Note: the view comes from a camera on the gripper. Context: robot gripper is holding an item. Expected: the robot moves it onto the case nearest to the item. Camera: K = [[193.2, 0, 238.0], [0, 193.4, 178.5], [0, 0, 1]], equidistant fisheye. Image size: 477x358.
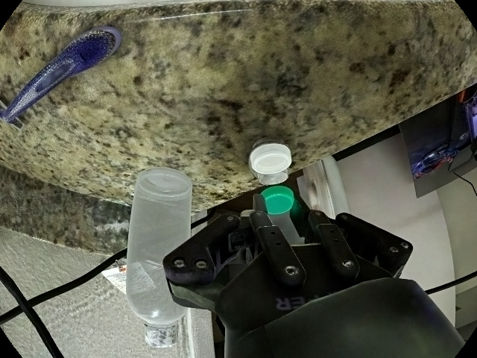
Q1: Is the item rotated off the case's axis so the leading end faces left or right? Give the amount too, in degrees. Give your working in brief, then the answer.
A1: Leading end at [276, 197]
10 mm back along its center line: [277, 206]
If it were straight, that would be at [277, 208]
The difference has a component of 0.0 px left
At about 1.16 px/mm, that's 0.0 / 1.16 = 0.0 mm
Its rear end leans asin(0.0 / 10) = 0° that way
So: 0°
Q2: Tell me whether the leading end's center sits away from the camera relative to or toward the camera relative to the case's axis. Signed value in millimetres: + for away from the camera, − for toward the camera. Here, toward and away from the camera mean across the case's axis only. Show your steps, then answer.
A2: Leading end at [276, 197], case at [273, 178]
Gap along the axis ≈ 16.7 mm
Pushed straight on, it lands at [273, 180]
Its miss has a component of 1.8 px away from the camera
Scale that way ≈ 0.46 px/mm
Offset = 1.8 / 0.46 = 3.9 mm
So: 3.9
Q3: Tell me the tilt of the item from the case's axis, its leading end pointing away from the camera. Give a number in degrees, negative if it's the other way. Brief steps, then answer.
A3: If it were straight, the item would be seen about 70° from end-on
It's seen about 52° from end-on
Its rear end leans 70 - 52 = 18° toward the camera, so its leading end points away from the camera
So: 18
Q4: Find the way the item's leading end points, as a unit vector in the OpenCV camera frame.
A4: [0.01, -0.72, 0.70]
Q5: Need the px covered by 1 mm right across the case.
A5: 1.1
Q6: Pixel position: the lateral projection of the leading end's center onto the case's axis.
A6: [276, 195]
